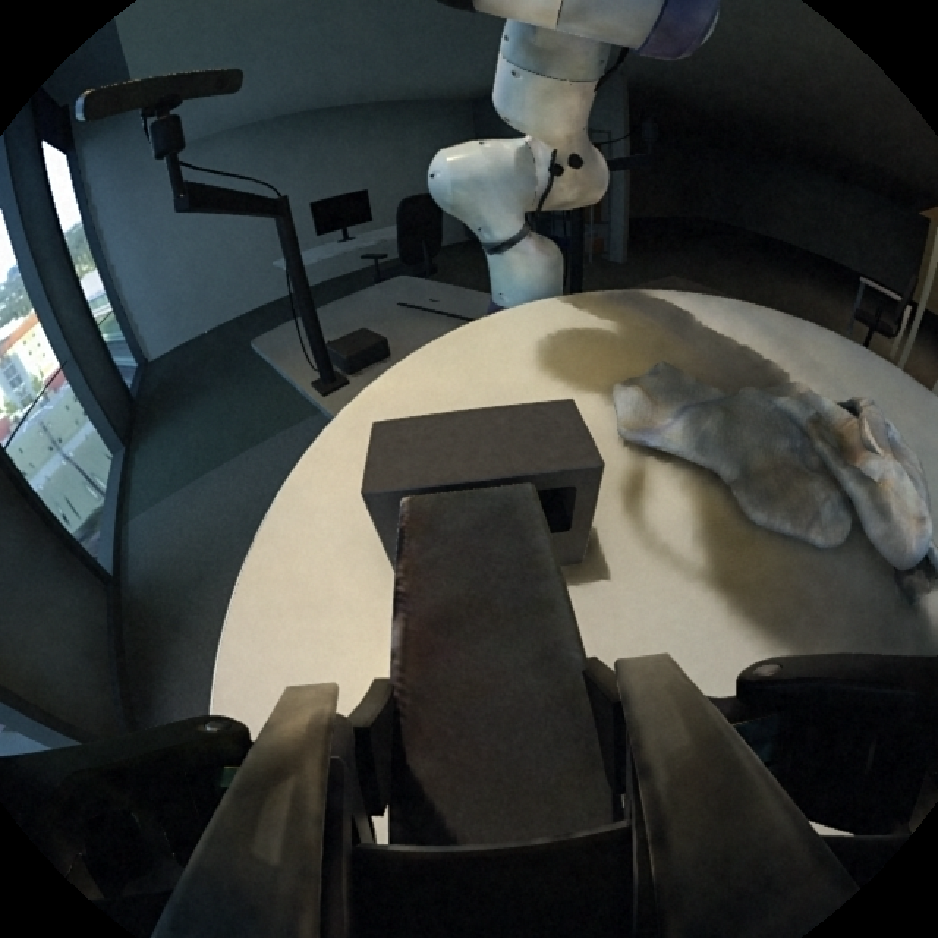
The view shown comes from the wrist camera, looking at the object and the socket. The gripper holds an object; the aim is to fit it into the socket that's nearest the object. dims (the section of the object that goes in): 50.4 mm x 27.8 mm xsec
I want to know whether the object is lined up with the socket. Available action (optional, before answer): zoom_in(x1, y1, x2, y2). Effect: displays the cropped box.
zoom_in(240, 358, 820, 938)
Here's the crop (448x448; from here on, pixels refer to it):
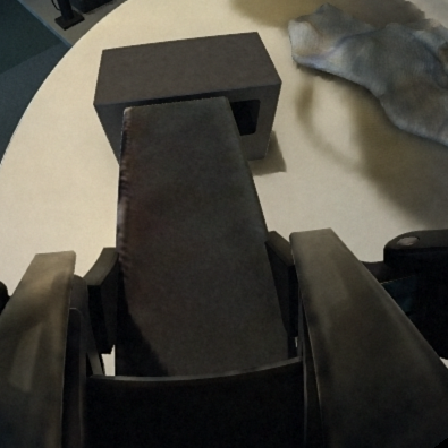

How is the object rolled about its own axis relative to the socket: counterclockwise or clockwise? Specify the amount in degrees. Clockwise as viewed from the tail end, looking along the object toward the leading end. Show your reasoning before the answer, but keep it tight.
Across its leading end, its midline runs from (129, 126) to (226, 114)
Matched to the socket, that would run from (129, 126) to (226, 114)
So it's rolled about 0°
=> 0°

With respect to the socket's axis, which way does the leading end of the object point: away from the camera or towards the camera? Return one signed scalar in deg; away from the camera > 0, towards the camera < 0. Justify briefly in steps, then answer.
Leading end at (178, 120)
50 mm back along its center line: (187, 206)
If it were straight, that would be at (188, 213)
The difference has a component of 5.5 px towards the camera
At about 0.99 px/mm, that's 5.5 / 0.99 = 5.6 mm
Its tail end leans asin(5.6 / 50) = 6° that way, so its leading end points away from the camera
=> 6

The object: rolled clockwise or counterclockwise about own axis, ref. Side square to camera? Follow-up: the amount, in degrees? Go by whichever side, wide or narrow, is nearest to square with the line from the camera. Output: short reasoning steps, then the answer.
Across its leading end, its midline runs from (129, 126) to (226, 114)
Square to the camera, that would run from (129, 125) to (226, 114)
So it's rolled about 1° counterclockwise
=> counterclockwise, 1°

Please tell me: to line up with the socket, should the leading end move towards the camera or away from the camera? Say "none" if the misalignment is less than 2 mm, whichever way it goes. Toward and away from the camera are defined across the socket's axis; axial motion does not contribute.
away

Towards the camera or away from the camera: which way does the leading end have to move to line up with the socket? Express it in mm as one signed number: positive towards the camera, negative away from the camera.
-17.1

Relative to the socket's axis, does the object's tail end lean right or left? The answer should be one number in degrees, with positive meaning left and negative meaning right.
-1

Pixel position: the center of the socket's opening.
(211, 123)

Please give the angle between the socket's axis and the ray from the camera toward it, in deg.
51°

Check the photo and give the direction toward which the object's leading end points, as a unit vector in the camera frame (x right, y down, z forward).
[-0.07, -0.59, 0.80]

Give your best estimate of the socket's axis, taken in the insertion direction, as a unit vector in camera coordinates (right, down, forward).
[-0.08, -0.68, 0.73]

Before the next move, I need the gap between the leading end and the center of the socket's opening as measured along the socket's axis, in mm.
8.7 mm

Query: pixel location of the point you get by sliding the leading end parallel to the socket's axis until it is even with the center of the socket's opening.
(176, 107)
